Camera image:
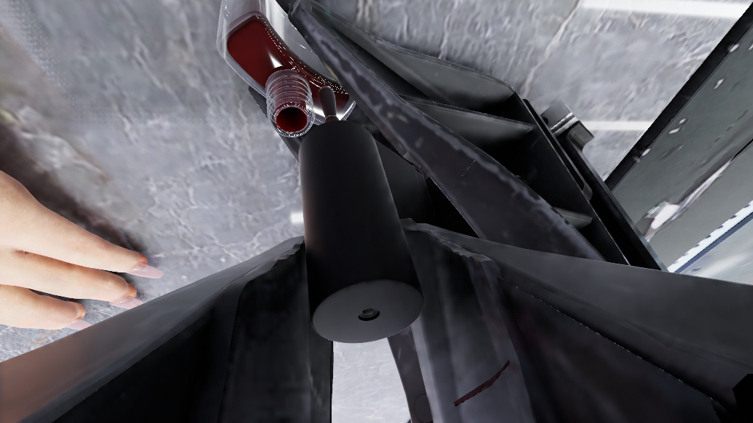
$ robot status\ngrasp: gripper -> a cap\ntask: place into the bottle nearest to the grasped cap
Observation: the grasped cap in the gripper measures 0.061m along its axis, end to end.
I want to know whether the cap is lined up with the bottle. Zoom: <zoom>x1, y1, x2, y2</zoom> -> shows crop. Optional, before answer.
<zoom>220, 0, 430, 210</zoom>
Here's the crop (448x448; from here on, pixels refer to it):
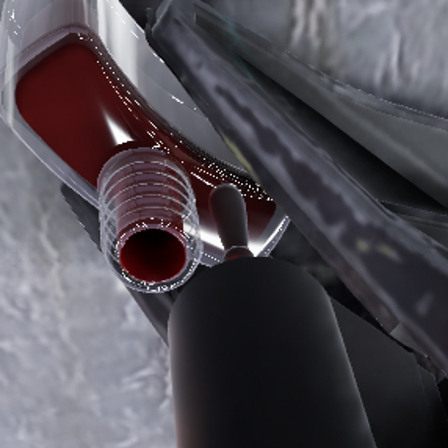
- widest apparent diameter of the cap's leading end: 35 px
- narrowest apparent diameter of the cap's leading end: 32 px
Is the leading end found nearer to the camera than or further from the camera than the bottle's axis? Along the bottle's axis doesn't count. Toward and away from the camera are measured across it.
nearer
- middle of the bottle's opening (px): [153, 256]
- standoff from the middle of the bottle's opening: 0.0008 m
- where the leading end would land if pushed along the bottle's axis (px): [224, 192]
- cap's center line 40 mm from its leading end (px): [271, 441]
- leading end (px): [225, 197]
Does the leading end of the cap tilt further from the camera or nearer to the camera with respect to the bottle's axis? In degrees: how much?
further, 6°
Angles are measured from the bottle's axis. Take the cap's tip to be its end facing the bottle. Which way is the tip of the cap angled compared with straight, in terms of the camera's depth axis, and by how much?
Away from the camera, 6°
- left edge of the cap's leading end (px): [207, 198]
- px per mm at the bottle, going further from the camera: 7.0
